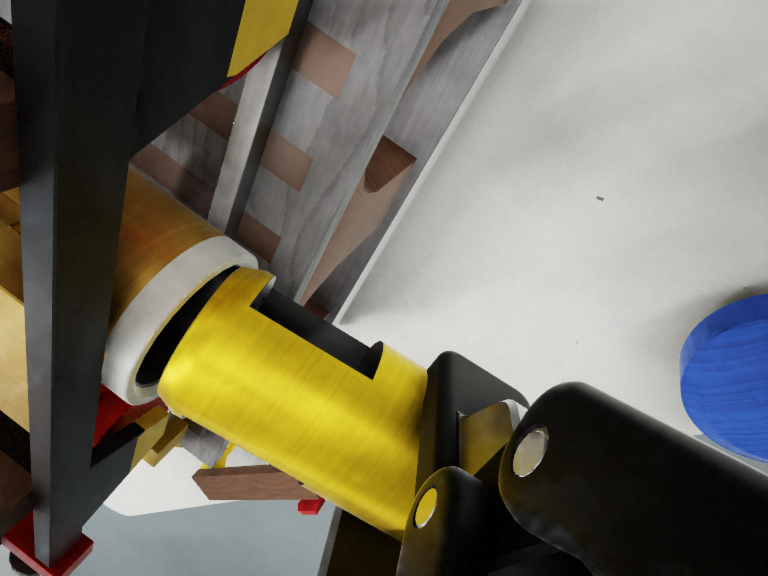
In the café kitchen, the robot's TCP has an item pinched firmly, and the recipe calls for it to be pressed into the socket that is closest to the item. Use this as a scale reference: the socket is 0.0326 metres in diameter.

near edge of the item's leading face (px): [193, 319]
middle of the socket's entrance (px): [197, 329]
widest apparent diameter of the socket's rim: 165 px
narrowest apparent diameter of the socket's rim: 46 px
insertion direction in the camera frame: [-0.82, -0.58, 0.05]
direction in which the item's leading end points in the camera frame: [-0.84, -0.53, -0.12]
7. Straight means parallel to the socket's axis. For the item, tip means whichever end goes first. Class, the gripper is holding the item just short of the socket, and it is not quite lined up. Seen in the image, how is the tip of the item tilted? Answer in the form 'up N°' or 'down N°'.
down 5°
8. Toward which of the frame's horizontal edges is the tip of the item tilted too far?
Toward the bottom edge
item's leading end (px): [202, 328]
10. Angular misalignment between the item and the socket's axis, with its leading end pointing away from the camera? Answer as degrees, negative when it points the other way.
-8
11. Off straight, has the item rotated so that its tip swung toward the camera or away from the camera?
Toward the camera
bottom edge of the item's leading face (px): [156, 395]
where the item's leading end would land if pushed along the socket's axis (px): [181, 313]
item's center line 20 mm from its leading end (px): [291, 380]
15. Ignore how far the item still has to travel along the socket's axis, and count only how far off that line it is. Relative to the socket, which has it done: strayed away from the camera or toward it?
toward
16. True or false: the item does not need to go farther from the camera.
False
